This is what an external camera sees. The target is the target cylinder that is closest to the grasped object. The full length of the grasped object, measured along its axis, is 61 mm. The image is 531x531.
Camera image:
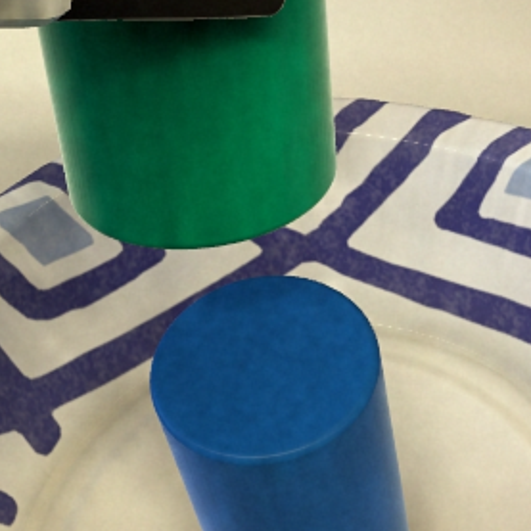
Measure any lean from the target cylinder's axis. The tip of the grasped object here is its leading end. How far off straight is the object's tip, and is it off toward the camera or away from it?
15°, toward the camera
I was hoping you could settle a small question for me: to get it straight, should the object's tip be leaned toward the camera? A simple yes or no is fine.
No
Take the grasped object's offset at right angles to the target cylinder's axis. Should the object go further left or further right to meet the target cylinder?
right
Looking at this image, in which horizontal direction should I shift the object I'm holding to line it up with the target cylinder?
To the right.
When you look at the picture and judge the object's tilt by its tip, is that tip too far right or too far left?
The tip is too far left.
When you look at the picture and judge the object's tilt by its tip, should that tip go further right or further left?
The tip should go further right.
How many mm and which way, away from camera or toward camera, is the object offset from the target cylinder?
1.4 mm toward the camera.
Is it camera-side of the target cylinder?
Yes.
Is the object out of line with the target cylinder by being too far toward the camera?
Yes
